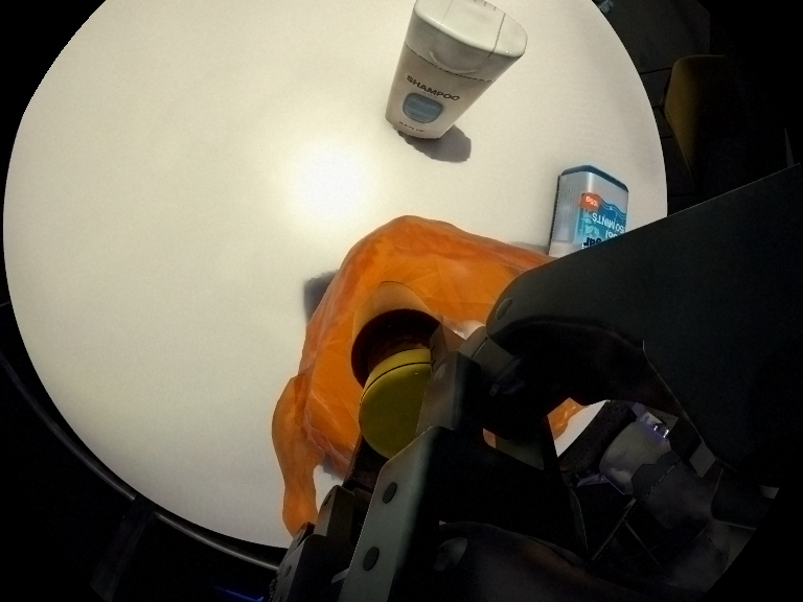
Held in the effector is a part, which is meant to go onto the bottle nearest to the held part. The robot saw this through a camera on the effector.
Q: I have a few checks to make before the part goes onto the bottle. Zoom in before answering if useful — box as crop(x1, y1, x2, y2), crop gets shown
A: crop(330, 310, 490, 470)
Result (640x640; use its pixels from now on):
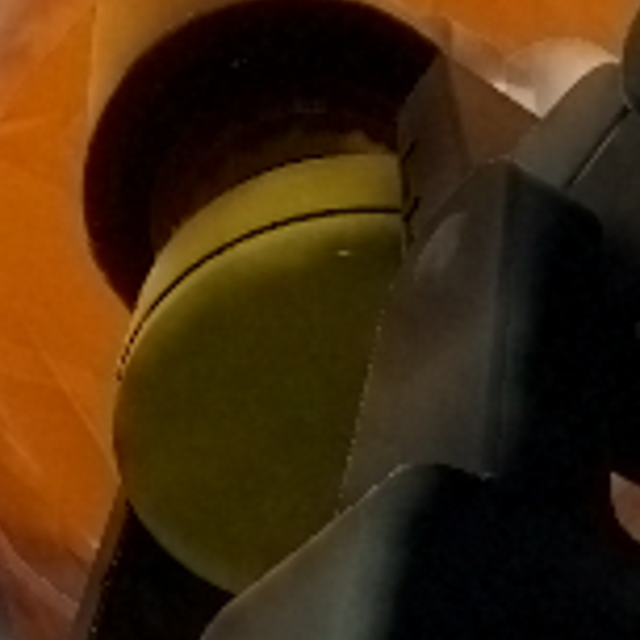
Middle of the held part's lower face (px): [354, 356]
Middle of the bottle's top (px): [328, 300]
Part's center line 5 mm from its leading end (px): [358, 388]
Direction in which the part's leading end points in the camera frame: [0.00, -0.25, 0.97]
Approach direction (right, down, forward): [-0.14, -0.23, 0.96]
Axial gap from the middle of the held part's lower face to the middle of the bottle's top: 13.6 mm
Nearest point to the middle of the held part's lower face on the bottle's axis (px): [355, 374]
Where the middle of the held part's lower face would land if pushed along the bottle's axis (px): [328, 283]
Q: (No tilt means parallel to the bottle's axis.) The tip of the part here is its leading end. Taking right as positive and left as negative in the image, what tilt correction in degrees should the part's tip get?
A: -8°
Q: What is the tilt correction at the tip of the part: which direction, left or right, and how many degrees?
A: Left, 8°
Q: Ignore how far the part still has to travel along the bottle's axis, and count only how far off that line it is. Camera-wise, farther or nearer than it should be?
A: Nearer
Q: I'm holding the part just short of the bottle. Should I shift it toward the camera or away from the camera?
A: I should shift it away from the camera.
